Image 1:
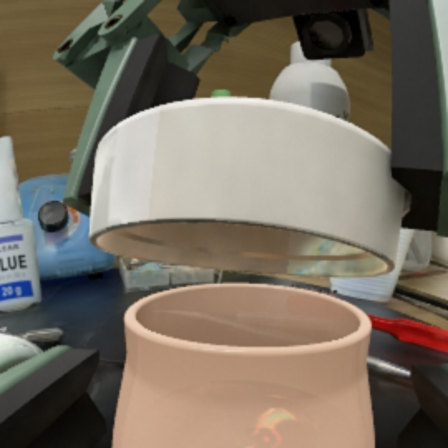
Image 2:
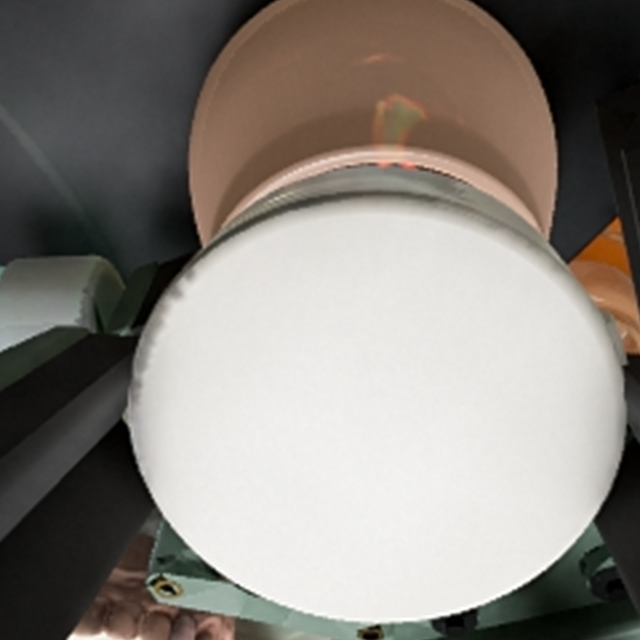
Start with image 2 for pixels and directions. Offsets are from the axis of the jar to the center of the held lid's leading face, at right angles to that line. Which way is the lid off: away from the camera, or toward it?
away
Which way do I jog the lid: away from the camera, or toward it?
toward
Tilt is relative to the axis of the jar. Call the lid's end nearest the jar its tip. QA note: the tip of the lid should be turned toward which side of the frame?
Left
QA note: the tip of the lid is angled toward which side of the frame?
Right
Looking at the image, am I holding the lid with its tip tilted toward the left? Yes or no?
No
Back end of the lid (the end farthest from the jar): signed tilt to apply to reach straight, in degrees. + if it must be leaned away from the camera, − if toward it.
16°
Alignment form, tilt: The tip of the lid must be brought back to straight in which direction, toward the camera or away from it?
The tip must be brought back 16° toward the camera.
